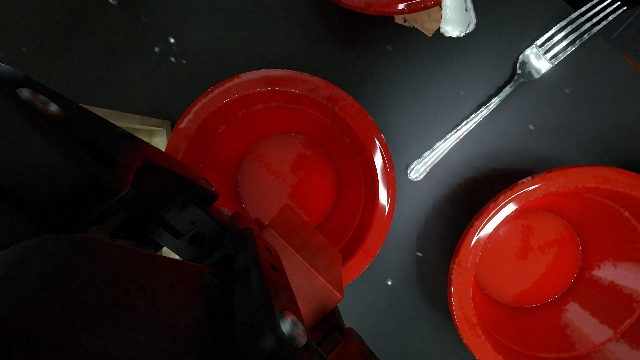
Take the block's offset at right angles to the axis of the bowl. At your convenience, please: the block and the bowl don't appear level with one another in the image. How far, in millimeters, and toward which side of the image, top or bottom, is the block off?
Toward the bottom, 31.3 mm
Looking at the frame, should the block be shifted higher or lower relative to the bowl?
Higher
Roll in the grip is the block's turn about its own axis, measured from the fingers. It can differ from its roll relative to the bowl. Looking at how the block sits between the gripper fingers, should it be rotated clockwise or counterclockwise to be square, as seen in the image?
Clockwise
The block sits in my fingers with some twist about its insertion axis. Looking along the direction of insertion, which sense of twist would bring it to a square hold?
Clockwise
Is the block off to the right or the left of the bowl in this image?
The right
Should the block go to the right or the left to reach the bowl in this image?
The left
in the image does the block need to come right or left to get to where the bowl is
left
